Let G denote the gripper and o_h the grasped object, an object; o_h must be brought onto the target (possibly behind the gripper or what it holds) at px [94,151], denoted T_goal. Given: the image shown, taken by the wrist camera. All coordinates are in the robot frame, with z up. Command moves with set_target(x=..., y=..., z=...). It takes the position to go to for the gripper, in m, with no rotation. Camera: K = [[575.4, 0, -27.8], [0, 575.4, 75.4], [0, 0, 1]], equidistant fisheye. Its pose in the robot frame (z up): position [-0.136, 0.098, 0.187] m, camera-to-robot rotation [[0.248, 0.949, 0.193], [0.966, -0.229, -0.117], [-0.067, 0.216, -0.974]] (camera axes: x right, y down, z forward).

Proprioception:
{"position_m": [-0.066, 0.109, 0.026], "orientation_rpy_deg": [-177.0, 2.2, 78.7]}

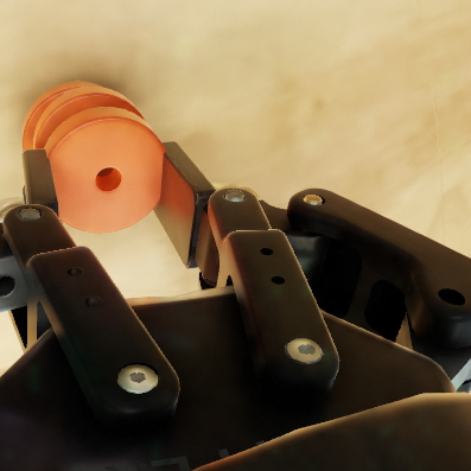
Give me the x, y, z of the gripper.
[-0.066, 0.109, 0.026]
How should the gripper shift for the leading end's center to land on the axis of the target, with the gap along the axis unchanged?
set_target(x=-0.068, y=0.108, z=0.026)
